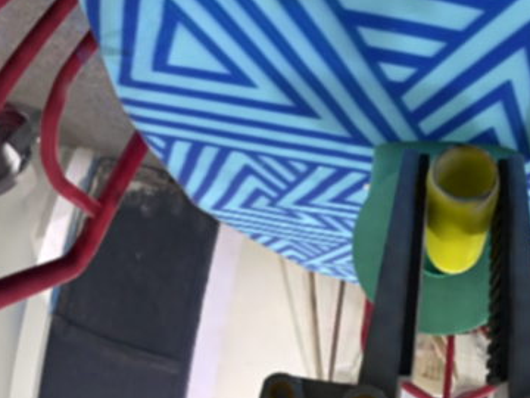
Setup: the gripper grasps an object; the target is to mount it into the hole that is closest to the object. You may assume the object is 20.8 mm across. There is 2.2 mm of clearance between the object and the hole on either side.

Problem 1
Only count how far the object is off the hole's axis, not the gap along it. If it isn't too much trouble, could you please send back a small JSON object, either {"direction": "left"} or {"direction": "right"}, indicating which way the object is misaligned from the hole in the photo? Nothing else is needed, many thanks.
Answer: {"direction": "right"}
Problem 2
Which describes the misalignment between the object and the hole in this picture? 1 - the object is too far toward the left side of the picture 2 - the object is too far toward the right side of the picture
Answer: 2
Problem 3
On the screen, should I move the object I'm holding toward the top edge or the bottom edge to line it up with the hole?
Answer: top
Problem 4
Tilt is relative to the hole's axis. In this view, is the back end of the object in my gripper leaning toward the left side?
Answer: No
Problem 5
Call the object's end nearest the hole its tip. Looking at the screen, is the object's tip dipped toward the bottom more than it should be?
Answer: Yes
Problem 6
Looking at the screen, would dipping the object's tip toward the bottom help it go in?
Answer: No
